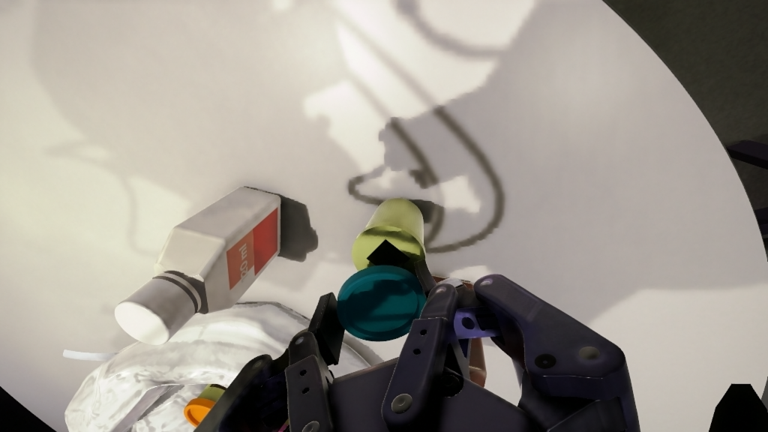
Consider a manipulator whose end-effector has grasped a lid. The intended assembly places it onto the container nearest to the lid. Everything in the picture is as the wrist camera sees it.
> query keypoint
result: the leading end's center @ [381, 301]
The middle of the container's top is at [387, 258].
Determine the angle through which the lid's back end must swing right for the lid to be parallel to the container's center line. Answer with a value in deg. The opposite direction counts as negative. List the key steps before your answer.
Leading end at [381, 301]
10 mm back along its center line: [382, 313]
If it were straight, that would be at [378, 313]
The difference has a component of 4.7 px right
At about 1.82 px/mm, that's 4.7 / 1.82 = 2.6 mm
Its back end leans asin(2.6 / 10) = 15° that way, so its leading end points left
Final answer: -15
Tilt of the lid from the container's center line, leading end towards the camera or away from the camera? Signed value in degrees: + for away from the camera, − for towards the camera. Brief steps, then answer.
Leading end at [381, 301]
10 mm back along its center line: [382, 313]
If it were straight, that would be at [378, 313]
The difference has a component of 0.8 px towards the camera
At about 1.32 px/mm, that's 0.8 / 1.32 = 0.6 mm
Its back end leans asin(0.6 / 10) = 3° that way, so its leading end points away from the camera
Final answer: 3
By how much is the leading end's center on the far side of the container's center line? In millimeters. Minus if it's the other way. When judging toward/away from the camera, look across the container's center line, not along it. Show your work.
Leading end at [381, 301], container at [387, 258]
Gap along the axis ≈ 19.9 mm
Pushed straight on, it lands at [386, 279]
Its miss has a component of 20.2 px away from the camera
Scale that way ≈ 1.27 px/mm
Offset = 20.2 / 1.27 = 15.9 mm
Final answer: 15.9
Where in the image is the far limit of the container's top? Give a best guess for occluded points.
[380, 286]
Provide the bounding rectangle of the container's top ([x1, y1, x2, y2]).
[351, 225, 425, 287]
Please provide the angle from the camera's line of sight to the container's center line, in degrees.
36°
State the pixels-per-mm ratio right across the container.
1.6
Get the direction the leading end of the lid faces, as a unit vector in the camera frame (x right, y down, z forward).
[-0.10, -0.45, 0.89]
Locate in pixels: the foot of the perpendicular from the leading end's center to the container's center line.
[382, 279]
